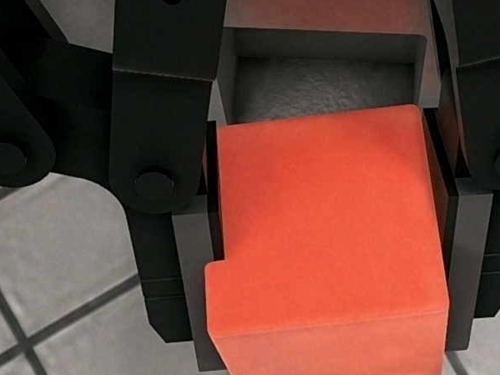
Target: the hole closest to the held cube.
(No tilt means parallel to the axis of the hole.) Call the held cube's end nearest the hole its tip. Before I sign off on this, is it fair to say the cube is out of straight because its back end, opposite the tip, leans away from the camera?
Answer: No
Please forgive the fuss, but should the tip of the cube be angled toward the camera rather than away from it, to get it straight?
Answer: Yes
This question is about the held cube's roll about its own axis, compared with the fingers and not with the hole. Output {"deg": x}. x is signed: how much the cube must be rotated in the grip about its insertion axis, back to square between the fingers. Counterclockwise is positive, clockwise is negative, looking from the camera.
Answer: {"deg": -6}
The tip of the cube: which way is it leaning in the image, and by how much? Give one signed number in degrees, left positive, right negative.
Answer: 8°
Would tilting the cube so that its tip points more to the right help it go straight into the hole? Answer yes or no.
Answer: yes
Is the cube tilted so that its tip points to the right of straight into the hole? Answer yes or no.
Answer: no
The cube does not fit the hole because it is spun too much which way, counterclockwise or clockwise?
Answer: counterclockwise
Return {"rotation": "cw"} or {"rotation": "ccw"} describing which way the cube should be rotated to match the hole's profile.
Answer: {"rotation": "cw"}
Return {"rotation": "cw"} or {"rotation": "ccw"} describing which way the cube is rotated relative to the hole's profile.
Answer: {"rotation": "ccw"}
